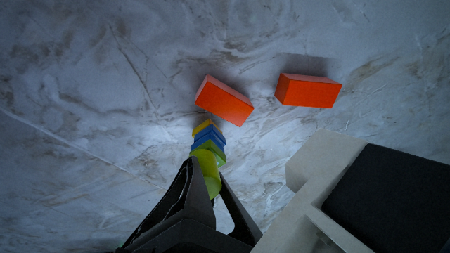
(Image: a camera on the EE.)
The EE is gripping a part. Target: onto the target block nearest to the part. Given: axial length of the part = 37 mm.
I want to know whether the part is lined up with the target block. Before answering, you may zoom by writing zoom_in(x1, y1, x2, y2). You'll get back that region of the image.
zoom_in(140, 110, 240, 210)
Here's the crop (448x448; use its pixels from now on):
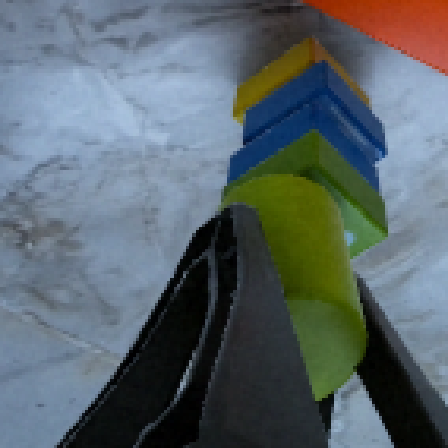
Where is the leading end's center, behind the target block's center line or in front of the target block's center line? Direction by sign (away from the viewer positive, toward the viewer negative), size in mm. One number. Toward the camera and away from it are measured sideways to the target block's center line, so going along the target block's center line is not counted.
-5.0
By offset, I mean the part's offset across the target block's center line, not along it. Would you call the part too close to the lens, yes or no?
Yes
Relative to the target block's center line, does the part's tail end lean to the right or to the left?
Right
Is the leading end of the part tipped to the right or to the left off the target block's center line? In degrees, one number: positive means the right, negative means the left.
-5
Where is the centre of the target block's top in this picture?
[304, 232]
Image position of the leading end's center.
[277, 225]
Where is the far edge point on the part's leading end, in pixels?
[277, 275]
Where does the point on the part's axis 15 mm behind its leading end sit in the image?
[281, 270]
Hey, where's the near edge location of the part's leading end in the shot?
[276, 171]
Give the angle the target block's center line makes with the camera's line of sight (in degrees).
43
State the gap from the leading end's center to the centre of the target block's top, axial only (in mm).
3.0
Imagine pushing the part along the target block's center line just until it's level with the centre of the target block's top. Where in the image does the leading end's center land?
[277, 216]
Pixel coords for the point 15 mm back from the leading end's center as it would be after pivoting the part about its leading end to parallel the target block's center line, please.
[275, 275]
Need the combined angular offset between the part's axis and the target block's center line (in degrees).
7
